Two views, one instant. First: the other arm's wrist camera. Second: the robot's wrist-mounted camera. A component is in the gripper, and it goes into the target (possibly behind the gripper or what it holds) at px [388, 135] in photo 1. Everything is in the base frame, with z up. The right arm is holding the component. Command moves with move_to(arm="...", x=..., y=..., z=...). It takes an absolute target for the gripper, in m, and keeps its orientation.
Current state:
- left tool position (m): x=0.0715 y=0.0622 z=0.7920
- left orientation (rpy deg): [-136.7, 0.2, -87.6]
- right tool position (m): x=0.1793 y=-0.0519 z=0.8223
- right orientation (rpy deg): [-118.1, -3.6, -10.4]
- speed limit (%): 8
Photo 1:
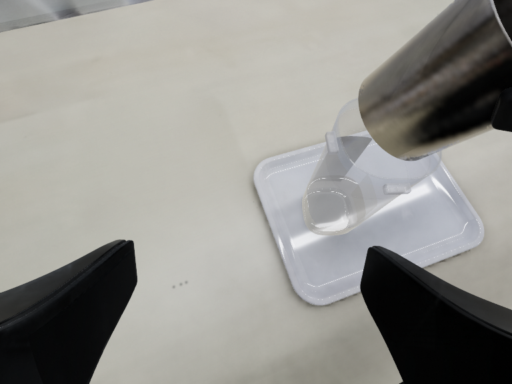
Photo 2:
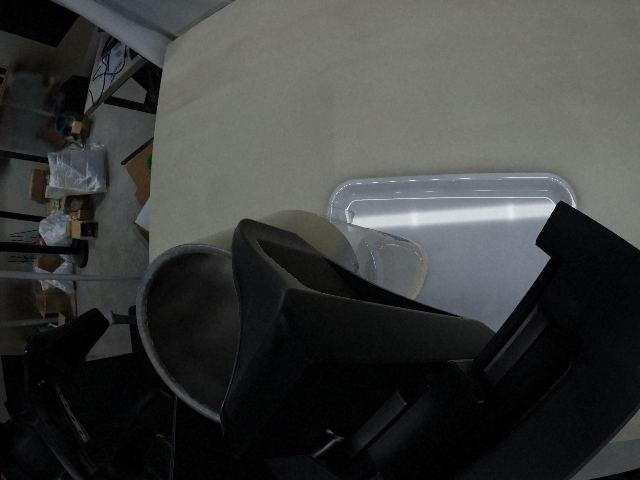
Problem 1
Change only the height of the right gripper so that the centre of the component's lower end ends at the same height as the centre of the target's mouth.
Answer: move_to(arm="right", x=0.1793, y=-0.0519, z=0.8037)
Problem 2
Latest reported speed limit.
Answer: 8%
